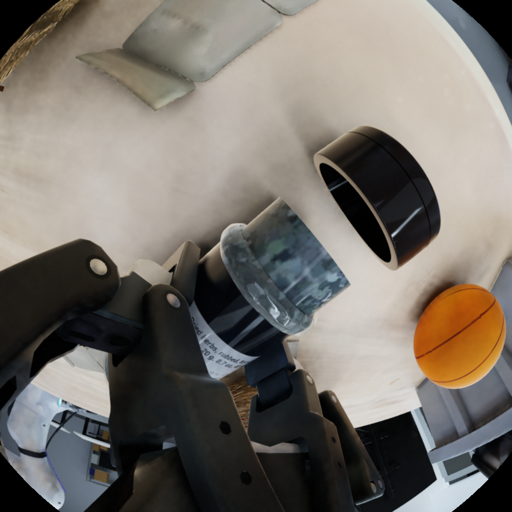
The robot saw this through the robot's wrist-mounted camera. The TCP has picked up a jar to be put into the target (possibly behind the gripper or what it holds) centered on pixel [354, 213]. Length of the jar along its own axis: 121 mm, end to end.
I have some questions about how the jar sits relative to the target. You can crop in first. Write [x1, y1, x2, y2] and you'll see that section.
[140, 110, 410, 380]
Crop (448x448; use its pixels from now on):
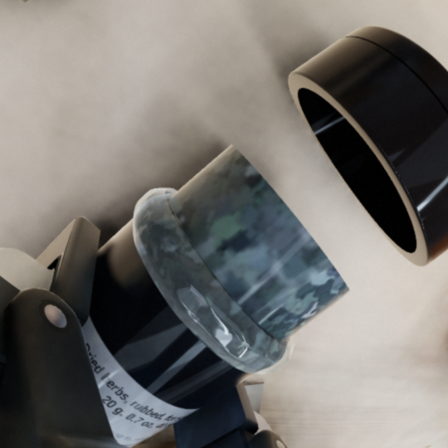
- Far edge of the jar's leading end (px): [290, 218]
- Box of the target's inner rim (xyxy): [298, 87, 416, 252]
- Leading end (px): [291, 217]
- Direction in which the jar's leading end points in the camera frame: [0.75, -0.63, -0.22]

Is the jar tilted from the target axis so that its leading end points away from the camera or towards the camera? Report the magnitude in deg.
Away, 3 degrees

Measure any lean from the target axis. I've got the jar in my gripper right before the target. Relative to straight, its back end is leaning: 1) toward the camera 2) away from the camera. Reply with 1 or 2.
1

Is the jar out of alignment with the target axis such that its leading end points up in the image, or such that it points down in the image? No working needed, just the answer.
Up

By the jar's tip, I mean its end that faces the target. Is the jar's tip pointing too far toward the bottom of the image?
No
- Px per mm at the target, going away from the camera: 0.9
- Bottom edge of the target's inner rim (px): [408, 253]
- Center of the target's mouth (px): [356, 171]
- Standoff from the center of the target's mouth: 17.5 mm
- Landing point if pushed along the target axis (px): [355, 172]
